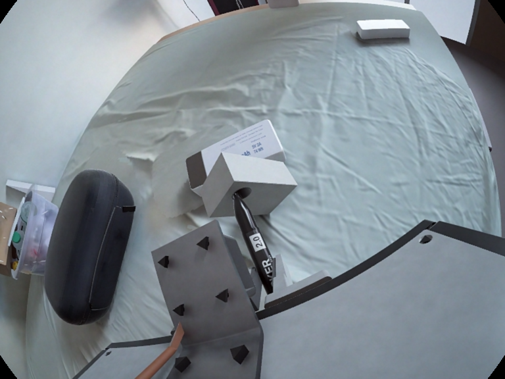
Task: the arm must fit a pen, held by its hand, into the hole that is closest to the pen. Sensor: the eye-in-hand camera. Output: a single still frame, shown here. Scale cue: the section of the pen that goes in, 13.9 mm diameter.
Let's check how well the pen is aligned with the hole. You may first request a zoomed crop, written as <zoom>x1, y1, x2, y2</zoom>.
<zoom>190, 170, 290, 270</zoom>
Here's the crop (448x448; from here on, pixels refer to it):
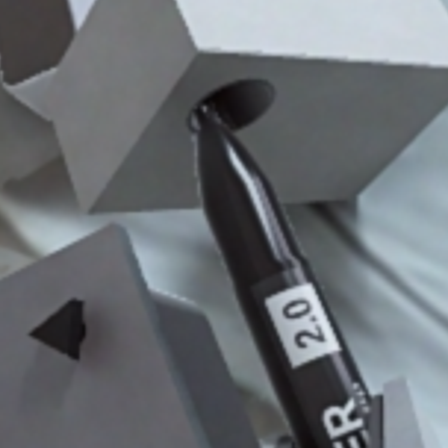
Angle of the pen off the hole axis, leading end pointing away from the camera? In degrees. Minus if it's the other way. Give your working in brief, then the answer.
If it were straight, the pen would be seen about 59° from end-on
It's seen about 62° from end-on
Its rear end leans 62 - 59 = 3° away from the camera, so its leading end points towards the camera
Final answer: -3
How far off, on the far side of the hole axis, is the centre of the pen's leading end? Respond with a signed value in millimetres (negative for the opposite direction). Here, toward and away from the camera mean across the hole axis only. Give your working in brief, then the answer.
Leading end at [198, 103], hole at [231, 108]
Gap along the axis ≈ 3.0 mm
Pushed straight in, it lands at [193, 91]
Its miss has a component of 31.0 px towards the camera
Scale that way ≈ 2.58 px/mm
Offset = 31.0 / 2.58 = 12.0 mm
Final answer: -12.0
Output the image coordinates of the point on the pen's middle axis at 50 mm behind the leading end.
[298, 339]
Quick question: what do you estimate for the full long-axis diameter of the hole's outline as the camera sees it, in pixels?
85 px
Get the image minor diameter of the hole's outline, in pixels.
43 px
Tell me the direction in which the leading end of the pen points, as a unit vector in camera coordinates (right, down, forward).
[-0.38, -0.81, 0.45]
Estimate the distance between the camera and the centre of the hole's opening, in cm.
19.2 cm
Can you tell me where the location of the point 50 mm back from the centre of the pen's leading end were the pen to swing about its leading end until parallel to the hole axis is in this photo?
[300, 334]
